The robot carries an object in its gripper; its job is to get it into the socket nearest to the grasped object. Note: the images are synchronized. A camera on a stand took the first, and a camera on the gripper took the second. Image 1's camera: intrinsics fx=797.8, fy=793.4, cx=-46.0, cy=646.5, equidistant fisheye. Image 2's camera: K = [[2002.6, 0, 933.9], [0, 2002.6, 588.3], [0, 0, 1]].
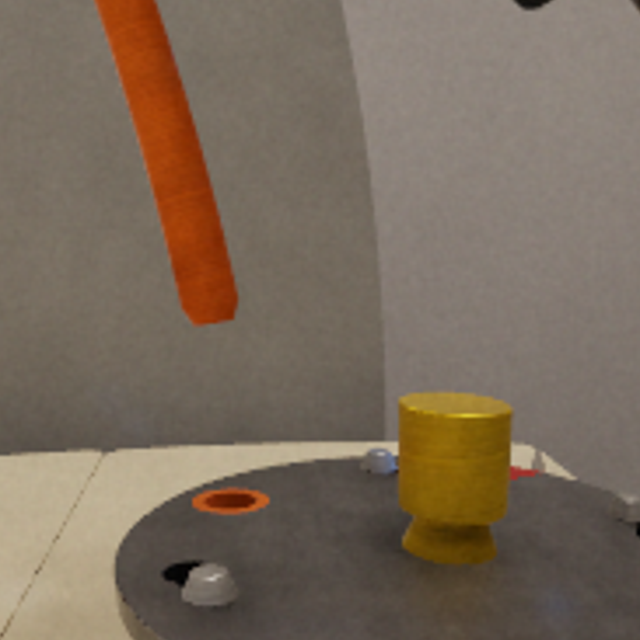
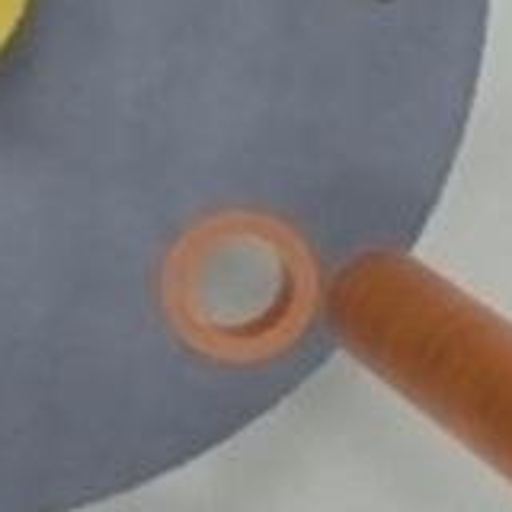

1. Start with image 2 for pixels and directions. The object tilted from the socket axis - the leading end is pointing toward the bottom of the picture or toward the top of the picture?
Up

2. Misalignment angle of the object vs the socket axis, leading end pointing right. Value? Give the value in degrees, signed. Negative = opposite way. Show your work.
Leading end at (367, 295)
20 mm back along its center line: (450, 356)
If it were straight, that would be at (430, 346)
The difference has a component of 19.1 px right
At about 10.35 px/mm, that's 19.1 / 10.35 = 1.8 mm
Its rear end leans asin(1.8 / 20) = 5° that way, so its leading end points left
Final answer: -5

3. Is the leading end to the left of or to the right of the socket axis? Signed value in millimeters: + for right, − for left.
3.6

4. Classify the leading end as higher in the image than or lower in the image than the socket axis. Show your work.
Leading end at (367, 295), socket at (241, 287)
Gap along the axis ≈ 41.8 mm
Pushed straight in, it lands at (261, 210)
Its miss has a component of 72.8 px toward the top of the picture
Scale that way ≈ 8.32 px/mm
Offset = 72.8 / 8.32 = 8.8 mm
Final answer: Higher
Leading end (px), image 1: (214, 322)
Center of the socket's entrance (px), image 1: (230, 500)
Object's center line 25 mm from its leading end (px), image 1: (186, 203)
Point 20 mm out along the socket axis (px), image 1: (225, 415)
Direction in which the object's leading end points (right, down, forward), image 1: [0.26, 0.89, 0.38]
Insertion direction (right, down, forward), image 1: [0.17, 0.88, 0.44]
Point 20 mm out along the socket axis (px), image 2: (286, 329)
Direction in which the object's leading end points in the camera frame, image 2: [-0.60, -0.39, 0.70]
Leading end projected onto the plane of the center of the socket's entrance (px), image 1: (228, 514)

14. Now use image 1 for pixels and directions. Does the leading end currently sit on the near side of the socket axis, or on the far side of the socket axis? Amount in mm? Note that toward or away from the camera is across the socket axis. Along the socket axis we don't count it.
9.5 mm to the near side

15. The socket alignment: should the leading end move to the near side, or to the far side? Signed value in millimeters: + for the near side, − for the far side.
-9.5
